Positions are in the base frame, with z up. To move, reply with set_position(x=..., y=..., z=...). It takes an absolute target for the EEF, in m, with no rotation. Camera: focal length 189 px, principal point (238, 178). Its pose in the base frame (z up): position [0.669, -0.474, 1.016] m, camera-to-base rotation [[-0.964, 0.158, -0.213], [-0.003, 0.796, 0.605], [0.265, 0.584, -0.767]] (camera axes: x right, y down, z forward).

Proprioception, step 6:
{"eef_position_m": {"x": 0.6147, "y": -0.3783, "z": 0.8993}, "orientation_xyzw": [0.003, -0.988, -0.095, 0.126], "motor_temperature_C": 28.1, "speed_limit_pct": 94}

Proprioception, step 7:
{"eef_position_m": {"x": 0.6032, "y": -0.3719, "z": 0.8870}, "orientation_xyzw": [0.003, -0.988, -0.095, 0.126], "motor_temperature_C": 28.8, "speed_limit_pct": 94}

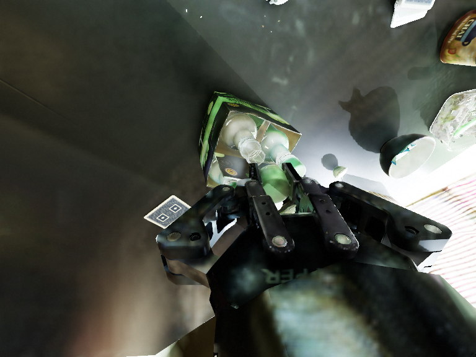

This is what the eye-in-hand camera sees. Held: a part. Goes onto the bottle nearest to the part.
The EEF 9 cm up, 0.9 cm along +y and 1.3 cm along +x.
set_position(x=0.6162, y=-0.3629, z=0.9770)
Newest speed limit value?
94%
